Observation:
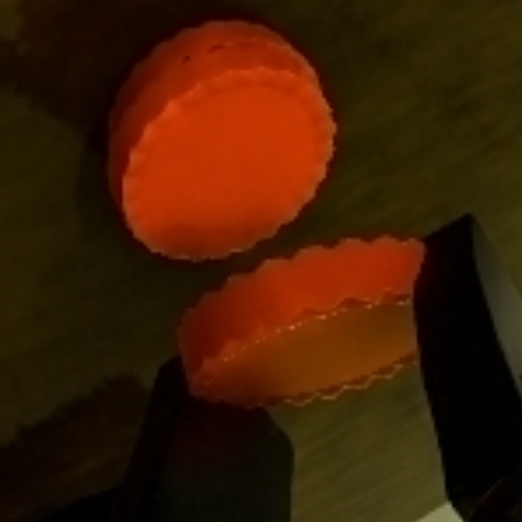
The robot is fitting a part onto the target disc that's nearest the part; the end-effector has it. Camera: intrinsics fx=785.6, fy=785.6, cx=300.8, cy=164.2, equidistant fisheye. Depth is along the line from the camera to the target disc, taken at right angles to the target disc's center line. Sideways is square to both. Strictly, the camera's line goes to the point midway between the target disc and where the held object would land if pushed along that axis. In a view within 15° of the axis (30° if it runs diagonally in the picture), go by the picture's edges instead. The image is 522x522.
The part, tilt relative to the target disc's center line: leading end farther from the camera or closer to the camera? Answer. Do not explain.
closer
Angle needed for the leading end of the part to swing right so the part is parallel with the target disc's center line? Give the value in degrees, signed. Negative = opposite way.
-18
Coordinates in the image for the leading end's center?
[313, 305]
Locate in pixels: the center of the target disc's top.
[234, 172]
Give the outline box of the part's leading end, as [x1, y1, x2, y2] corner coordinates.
[177, 234, 445, 360]
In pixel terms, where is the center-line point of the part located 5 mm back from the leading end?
[325, 345]
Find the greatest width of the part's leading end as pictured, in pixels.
279 px
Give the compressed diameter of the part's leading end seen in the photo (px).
103 px
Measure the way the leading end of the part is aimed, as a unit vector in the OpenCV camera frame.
[-0.26, -0.81, 0.52]
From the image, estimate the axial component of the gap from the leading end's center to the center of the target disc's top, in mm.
25.0 mm
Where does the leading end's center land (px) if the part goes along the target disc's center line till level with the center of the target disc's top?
[223, 179]
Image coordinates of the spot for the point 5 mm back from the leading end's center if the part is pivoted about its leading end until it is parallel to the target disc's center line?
[335, 336]
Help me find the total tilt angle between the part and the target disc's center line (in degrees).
21°
